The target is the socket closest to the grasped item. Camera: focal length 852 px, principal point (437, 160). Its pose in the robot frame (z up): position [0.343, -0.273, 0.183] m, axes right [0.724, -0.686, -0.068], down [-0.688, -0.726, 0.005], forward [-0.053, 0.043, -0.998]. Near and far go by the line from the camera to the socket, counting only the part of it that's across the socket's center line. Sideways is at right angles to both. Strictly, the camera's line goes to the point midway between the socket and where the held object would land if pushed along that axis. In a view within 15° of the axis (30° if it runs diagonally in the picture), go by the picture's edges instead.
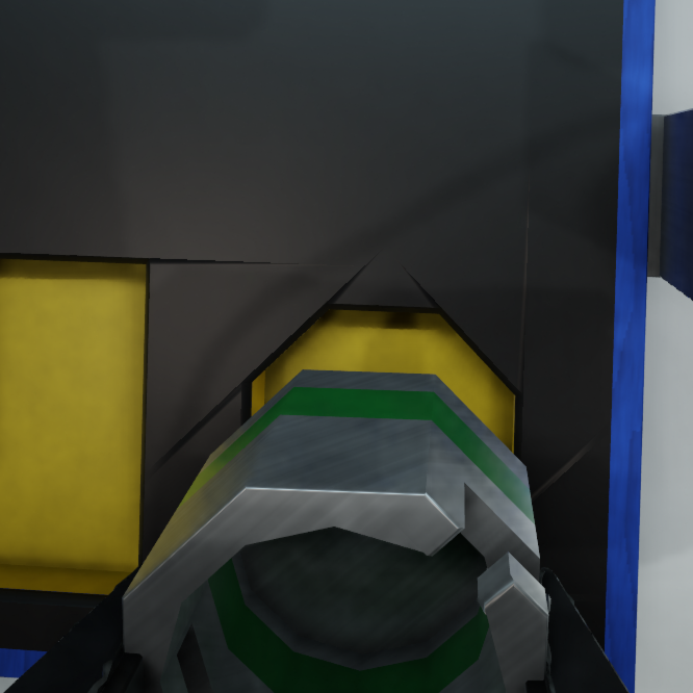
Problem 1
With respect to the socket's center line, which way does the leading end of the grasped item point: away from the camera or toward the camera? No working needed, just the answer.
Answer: Toward
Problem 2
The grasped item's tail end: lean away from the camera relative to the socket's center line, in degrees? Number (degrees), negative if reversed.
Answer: 6
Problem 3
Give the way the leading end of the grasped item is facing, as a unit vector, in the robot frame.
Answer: [0.06, 0.12, -0.99]
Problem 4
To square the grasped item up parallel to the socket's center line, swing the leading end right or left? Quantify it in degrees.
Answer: Right, 5°
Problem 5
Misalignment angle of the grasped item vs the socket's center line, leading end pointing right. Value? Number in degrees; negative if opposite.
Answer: -5
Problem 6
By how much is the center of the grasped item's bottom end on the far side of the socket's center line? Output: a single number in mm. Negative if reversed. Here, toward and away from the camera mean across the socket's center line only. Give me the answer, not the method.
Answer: 0.5
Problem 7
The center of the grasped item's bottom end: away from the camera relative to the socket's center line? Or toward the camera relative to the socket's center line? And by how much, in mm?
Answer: Away, 0.5 mm
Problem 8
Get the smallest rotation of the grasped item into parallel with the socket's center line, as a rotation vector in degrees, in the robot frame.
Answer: [-7, 3, 0]
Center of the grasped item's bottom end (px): (366, 520)
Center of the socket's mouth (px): (377, 447)
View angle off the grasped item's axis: 31°
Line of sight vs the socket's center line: 20°
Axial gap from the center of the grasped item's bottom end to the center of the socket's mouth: 24.8 mm
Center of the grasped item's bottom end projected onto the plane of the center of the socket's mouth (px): (389, 455)
